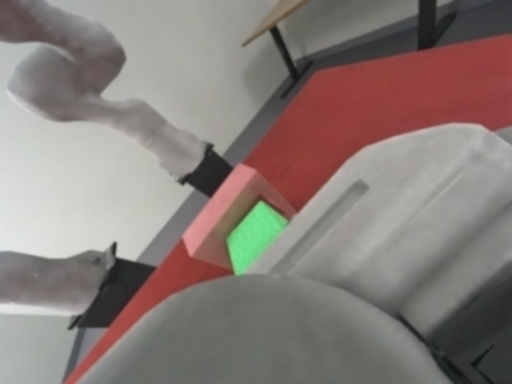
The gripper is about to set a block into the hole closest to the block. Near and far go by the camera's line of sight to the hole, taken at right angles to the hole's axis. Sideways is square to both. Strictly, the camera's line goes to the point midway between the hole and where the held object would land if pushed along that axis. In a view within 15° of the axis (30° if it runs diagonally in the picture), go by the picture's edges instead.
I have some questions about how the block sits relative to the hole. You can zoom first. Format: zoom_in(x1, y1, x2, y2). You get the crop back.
zoom_in(200, 160, 310, 270)
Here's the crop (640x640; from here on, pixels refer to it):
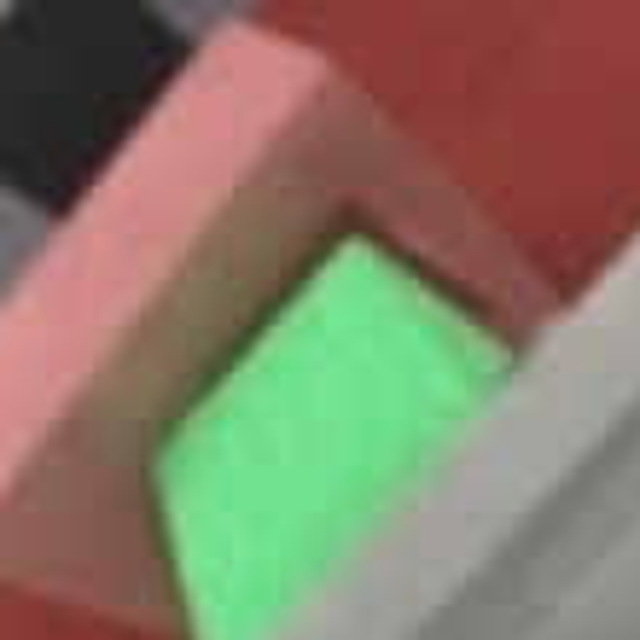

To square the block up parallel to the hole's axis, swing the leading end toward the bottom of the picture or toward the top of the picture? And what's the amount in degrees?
down, 12°

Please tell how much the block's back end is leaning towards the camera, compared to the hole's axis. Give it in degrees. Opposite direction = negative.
9
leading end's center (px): [354, 414]
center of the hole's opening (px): [356, 356]
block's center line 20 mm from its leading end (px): [391, 479]
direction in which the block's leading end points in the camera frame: [-0.31, -0.38, 0.87]
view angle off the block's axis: 41°
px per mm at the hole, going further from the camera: 3.3
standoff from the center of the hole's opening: 10.8 mm
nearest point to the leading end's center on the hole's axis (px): [387, 381]
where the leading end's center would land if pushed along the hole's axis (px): [324, 388]
